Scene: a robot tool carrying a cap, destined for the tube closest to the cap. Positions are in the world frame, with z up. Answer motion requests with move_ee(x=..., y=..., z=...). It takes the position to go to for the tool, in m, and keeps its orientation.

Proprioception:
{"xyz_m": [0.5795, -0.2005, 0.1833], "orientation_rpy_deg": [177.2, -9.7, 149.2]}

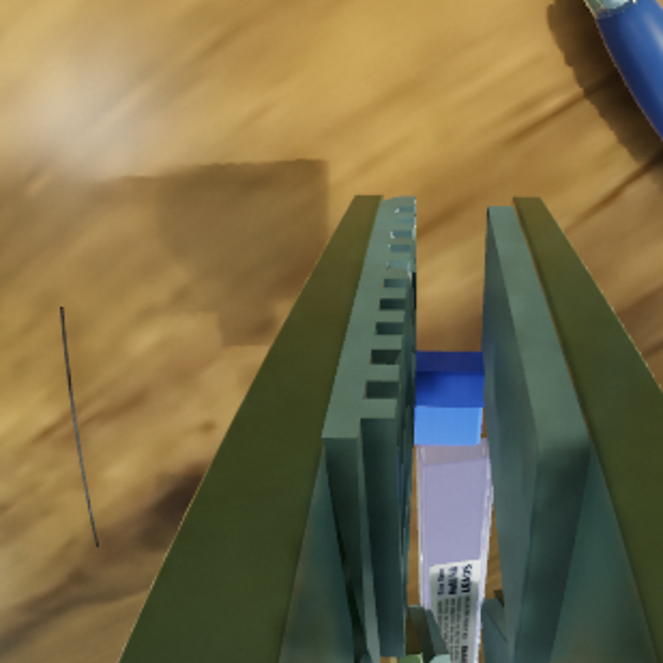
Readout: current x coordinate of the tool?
0.5795 m
